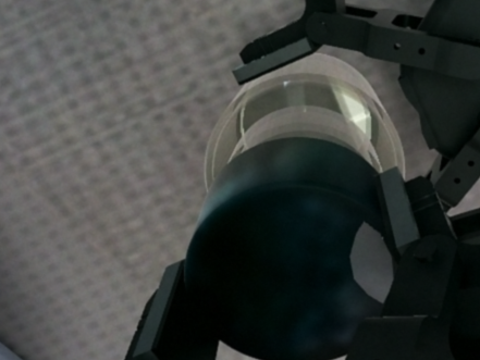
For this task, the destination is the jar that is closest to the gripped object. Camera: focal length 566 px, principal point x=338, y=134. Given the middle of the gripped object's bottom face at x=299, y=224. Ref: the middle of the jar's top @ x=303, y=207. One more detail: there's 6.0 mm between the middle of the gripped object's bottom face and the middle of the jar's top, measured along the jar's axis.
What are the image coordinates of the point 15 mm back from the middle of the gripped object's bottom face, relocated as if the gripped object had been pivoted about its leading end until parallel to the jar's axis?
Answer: x=298, y=245
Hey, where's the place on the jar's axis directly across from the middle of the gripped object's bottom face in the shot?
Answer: x=303, y=214
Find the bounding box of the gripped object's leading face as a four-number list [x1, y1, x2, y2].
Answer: [202, 137, 395, 300]
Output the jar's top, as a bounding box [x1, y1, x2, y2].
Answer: [216, 123, 389, 284]
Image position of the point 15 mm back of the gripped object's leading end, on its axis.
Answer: x=298, y=253
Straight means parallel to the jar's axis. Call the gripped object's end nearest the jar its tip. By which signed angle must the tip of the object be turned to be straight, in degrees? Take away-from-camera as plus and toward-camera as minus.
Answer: +9°
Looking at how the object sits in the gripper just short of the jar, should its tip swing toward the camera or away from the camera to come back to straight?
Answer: Its tip should swing 9° away from the camera.
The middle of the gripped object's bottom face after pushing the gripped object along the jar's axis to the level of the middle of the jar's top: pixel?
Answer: x=300, y=216
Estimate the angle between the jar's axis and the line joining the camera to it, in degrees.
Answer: 22
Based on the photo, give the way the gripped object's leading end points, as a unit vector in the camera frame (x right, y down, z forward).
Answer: [-0.04, -0.40, 0.92]
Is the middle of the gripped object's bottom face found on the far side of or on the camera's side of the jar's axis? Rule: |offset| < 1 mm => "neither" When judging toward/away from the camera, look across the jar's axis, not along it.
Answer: far side
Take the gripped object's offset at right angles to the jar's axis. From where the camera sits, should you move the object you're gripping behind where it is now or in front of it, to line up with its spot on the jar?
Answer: In front
